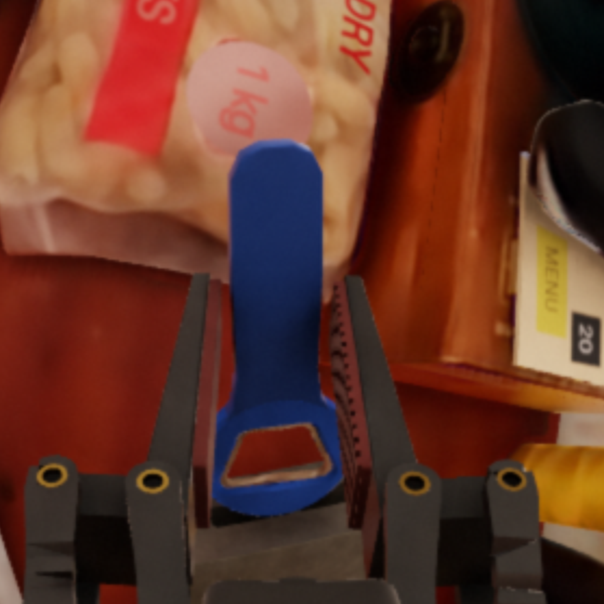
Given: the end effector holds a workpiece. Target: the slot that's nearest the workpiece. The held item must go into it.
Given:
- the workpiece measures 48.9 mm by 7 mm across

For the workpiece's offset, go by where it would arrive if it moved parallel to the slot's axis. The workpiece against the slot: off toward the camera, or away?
toward the camera

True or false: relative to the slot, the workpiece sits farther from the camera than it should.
False

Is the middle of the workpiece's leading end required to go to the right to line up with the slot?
yes

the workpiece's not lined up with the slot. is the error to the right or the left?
to the left

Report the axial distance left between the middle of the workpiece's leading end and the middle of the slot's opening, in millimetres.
6.8

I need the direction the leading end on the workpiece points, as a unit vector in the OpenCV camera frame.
[0.00, 0.91, 0.42]

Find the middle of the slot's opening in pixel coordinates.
x=283, y=504

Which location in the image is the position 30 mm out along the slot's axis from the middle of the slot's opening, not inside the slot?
x=285, y=437

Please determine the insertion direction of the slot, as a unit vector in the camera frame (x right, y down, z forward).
[-0.01, 0.91, 0.41]

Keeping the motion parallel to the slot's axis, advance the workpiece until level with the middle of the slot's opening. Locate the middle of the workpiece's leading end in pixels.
x=275, y=524

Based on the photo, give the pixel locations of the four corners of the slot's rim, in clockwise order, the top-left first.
x=206, y=508, x=348, y=481, x=359, y=499, x=213, y=528

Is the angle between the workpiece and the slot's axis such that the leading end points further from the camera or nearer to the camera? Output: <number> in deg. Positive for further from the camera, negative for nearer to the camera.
1

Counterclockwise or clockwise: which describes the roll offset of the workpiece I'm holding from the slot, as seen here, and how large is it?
Clockwise, 6°.

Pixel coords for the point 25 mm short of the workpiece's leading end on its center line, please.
x=275, y=453

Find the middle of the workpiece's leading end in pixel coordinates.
x=275, y=510

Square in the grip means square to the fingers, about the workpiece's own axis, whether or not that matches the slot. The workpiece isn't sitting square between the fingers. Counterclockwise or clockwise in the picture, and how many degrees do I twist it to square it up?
Clockwise, 10°

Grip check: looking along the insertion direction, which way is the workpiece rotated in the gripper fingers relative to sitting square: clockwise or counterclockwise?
Counterclockwise
